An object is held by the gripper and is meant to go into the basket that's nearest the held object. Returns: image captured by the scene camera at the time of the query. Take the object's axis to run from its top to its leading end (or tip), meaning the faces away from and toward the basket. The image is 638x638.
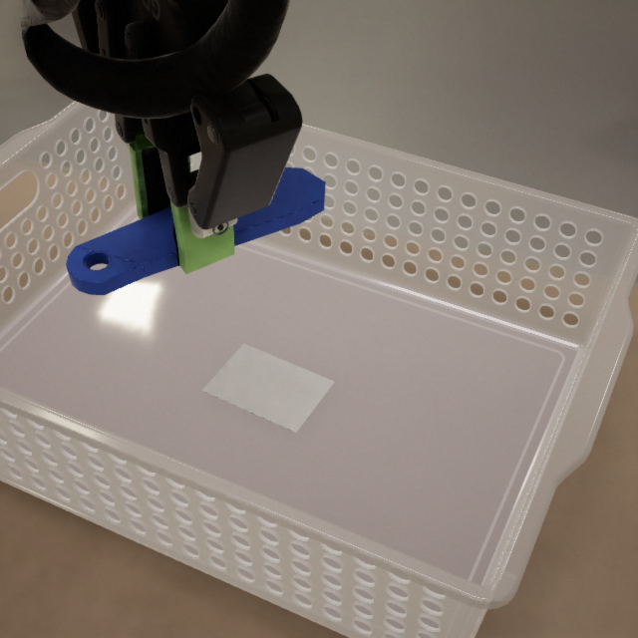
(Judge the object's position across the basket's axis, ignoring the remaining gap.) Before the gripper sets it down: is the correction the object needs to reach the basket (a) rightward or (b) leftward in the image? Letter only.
a

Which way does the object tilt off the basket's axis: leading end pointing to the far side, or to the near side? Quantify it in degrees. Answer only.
far side, 5°

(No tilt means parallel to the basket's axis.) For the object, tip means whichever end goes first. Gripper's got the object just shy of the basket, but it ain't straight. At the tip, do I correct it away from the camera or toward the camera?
Toward

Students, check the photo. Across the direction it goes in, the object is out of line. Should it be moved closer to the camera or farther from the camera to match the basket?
Closer

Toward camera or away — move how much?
8 mm toward the camera.
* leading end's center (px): [203, 236]
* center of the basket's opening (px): [254, 265]
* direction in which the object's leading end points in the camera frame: [-0.01, 0.67, 0.74]
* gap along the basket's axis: 11 mm
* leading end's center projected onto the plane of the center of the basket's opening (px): [204, 256]
